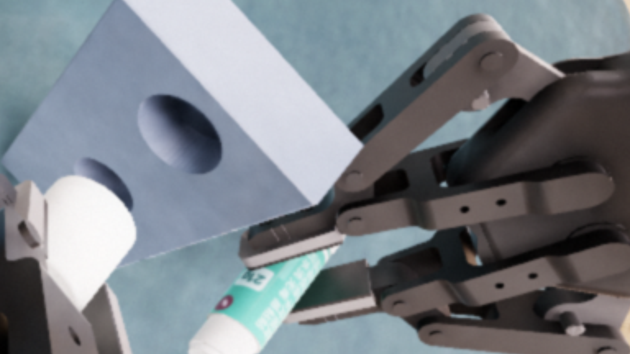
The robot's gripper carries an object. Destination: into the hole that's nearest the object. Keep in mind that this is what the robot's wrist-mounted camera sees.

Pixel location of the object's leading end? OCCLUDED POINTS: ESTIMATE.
[92, 215]

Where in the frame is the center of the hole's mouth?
[177, 135]

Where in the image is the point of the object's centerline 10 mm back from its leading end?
[70, 241]

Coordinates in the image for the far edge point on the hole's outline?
[157, 156]

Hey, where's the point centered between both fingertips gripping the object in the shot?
[38, 269]

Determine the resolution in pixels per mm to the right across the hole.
3.8

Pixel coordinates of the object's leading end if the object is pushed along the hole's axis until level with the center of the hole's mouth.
[167, 138]

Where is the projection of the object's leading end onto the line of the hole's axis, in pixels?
[101, 214]

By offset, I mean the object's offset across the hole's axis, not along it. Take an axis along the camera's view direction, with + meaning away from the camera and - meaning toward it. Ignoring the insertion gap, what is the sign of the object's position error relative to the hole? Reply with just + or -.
+

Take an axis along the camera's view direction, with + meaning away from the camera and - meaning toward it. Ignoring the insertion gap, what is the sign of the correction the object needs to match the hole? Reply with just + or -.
-

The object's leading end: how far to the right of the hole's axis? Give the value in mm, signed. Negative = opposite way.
-1.6

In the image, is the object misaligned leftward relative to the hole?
Yes

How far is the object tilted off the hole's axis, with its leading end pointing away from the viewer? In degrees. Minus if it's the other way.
9.4

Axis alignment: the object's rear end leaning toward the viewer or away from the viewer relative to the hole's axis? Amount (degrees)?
9.4° toward

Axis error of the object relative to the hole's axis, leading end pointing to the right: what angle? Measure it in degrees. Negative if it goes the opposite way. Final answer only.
-2.9
